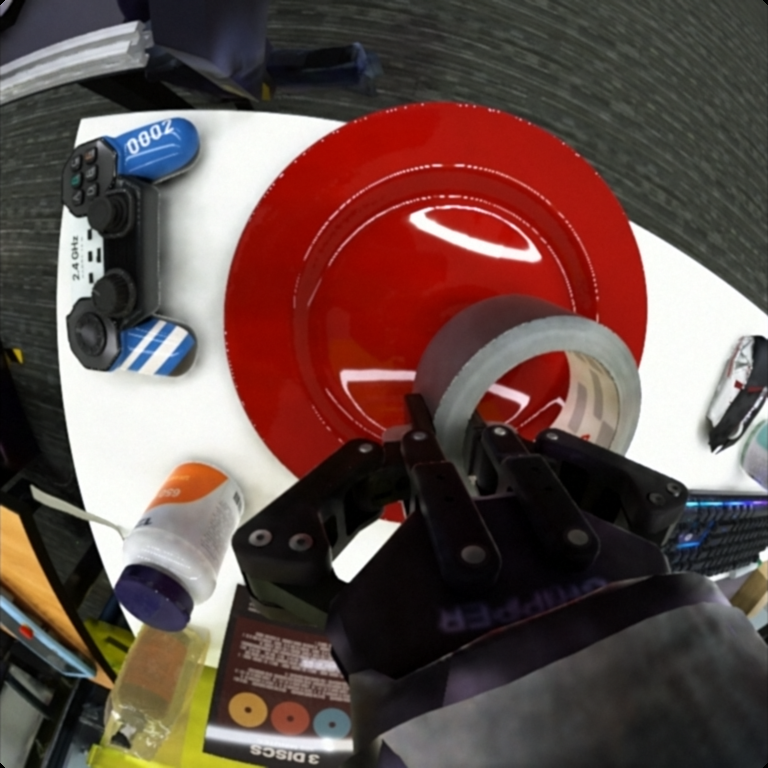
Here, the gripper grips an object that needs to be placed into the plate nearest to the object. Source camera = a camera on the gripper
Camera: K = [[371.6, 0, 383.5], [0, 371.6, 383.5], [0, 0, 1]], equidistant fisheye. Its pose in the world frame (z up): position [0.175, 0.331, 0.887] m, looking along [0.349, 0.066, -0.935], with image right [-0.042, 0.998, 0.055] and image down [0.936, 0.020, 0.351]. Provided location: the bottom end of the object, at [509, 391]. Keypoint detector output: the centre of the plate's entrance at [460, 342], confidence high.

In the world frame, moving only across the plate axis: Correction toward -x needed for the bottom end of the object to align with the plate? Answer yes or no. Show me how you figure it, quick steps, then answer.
Move to the right ≈ -23.1 mm, along [-0.04, 1.00, 0.00]
Move toward the bottom of the picture ≈ -20.9 mm, along [1.00, 0.04, 0.00]
x: -23.1 × -0.04 + -20.9 × 1.0 = -20.0 mm
Answer: Yes
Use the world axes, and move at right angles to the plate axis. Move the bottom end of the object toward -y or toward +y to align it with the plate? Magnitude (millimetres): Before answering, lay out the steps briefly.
Move to the right ≈ -23.1 mm, along [-0.04, 1.00, 0.00]
Move toward the bottom of the picture ≈ -20.9 mm, along [1.00, 0.04, 0.00]
y: -23.1 × 1.0 + -20.9 × 0.04 = -23.9 mm
Answer: -y, 23.9 mm
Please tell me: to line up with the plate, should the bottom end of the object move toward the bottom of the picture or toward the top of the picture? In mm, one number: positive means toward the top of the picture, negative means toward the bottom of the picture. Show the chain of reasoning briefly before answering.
Leading end at [509, 391], plate at [460, 342]
Gap along the axis ≈ 20.7 mm
Pushed straight in, it lands at [496, 378]
Its miss has a component of 35.9 px toward the bottom of the picture
Scale that way ≈ 1.72 px/mm
Offset = 35.9 / 1.72 = 20.9 mm
Answer: 20.9
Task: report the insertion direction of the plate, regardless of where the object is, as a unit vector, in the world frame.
[0.00, 0.00, -1.00]
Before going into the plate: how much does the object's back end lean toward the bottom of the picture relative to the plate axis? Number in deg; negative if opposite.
1
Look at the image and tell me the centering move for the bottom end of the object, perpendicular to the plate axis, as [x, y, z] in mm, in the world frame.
[-19.9, -24.0, 0.0]
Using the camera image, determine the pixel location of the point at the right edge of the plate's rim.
[636, 346]
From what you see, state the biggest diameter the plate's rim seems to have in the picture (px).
414 px
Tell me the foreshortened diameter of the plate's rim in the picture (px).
400 px
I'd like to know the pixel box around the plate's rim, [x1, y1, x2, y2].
[232, 115, 637, 520]
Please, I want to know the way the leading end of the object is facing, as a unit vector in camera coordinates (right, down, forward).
[-0.07, -0.37, 0.93]
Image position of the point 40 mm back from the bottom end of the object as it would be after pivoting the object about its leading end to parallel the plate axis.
[541, 425]
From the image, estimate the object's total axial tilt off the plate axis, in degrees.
1°
